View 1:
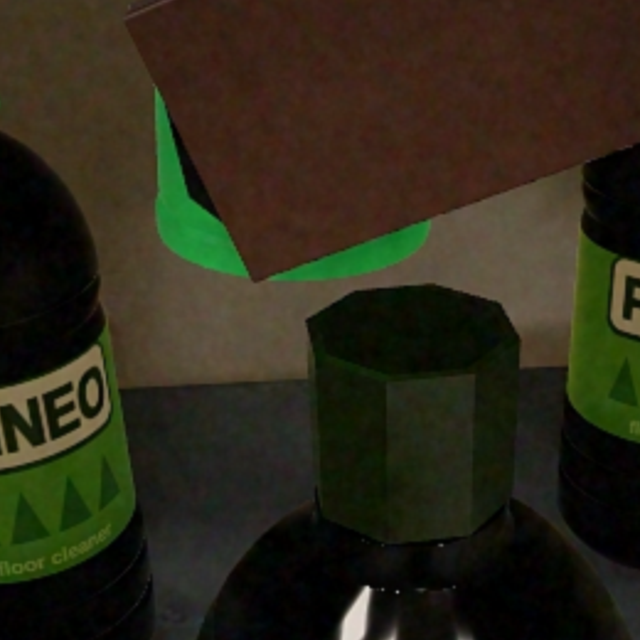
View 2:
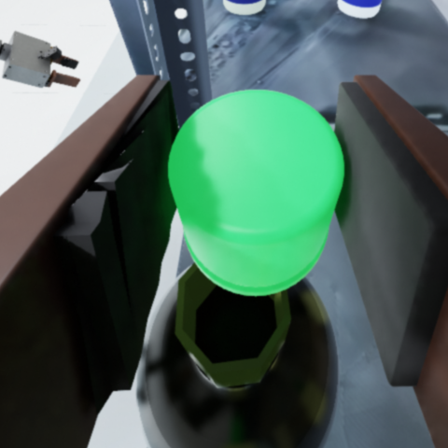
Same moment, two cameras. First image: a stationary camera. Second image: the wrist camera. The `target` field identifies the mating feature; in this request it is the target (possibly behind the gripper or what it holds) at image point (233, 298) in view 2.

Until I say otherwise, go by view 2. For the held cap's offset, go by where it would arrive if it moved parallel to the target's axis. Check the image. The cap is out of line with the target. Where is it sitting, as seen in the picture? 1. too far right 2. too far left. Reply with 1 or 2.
1

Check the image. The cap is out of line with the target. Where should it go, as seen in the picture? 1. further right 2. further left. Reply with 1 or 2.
2

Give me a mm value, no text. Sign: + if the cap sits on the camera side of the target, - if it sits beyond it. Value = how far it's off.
-12.1

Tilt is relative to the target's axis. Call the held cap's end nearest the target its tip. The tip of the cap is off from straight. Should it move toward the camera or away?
toward

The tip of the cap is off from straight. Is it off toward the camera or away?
away

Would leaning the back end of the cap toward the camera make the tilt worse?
Yes
